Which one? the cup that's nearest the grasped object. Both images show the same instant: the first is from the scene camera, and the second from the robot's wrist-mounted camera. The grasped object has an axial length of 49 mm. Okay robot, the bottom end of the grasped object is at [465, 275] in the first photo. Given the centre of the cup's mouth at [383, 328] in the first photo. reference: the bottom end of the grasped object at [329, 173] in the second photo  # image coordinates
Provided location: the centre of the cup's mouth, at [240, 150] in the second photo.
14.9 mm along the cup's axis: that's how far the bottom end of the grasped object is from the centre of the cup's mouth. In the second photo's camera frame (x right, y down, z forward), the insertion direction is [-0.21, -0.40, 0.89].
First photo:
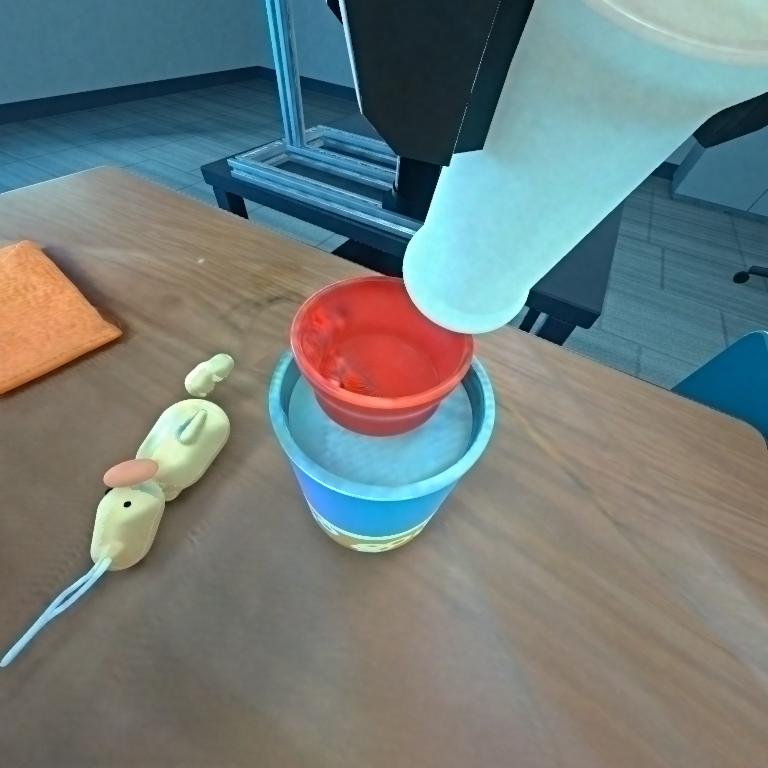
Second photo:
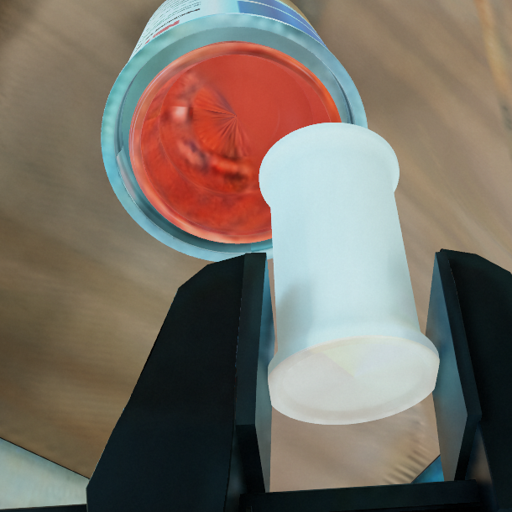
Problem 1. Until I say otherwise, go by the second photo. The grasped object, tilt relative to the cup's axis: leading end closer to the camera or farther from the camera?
Closer
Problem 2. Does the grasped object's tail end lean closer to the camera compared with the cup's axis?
No
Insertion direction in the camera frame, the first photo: [-0.07, 0.60, 0.80]
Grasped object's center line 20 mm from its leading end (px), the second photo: [338, 247]
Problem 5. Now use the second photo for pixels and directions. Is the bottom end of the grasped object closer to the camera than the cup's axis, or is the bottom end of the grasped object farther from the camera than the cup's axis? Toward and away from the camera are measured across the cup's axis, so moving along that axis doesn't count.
Farther
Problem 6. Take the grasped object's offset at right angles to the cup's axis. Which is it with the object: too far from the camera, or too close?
Too far from the camera, 4.3 mm.
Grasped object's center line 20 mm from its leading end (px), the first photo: [507, 208]
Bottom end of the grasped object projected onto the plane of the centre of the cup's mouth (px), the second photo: [319, 149]
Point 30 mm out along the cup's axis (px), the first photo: [395, 206]
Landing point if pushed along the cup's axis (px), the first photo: [449, 324]
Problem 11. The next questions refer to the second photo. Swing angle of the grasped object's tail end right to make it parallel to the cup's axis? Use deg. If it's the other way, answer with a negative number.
7
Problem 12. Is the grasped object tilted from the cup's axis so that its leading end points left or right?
Right
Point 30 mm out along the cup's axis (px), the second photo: [245, 204]
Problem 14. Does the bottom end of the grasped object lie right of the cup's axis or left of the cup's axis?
Right
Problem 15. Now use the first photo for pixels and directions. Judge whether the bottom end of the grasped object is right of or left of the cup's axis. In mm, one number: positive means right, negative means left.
16.8
